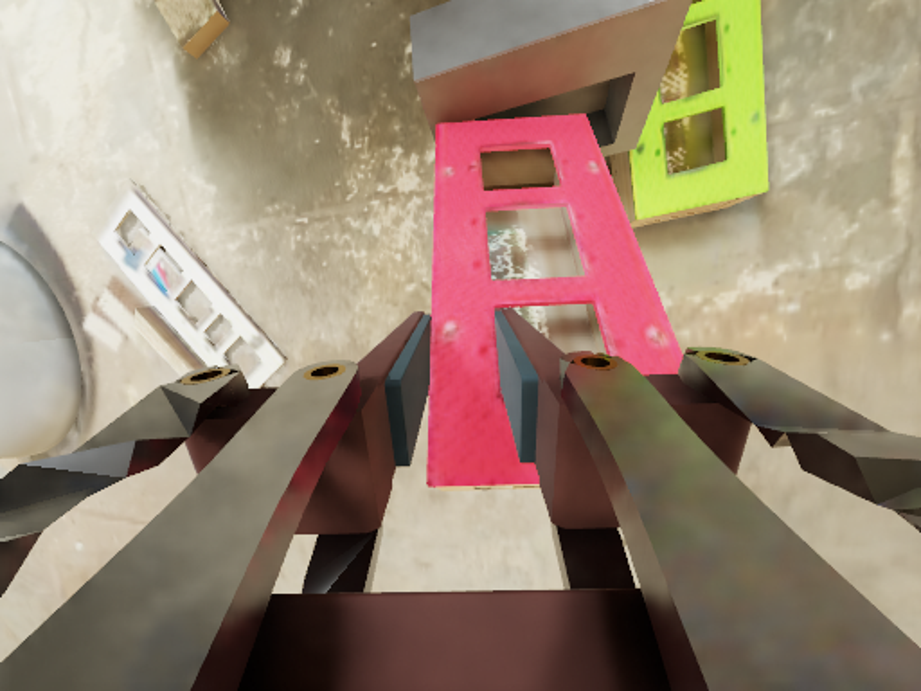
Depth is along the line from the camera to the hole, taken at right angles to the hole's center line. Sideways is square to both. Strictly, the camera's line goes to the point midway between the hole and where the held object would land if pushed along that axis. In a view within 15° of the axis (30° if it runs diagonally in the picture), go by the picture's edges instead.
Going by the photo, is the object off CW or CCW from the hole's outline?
It's off 11° CW.

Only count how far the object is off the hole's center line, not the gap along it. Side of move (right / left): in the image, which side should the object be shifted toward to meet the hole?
Right

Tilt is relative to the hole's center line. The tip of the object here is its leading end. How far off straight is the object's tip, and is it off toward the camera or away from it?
12°, away from the camera
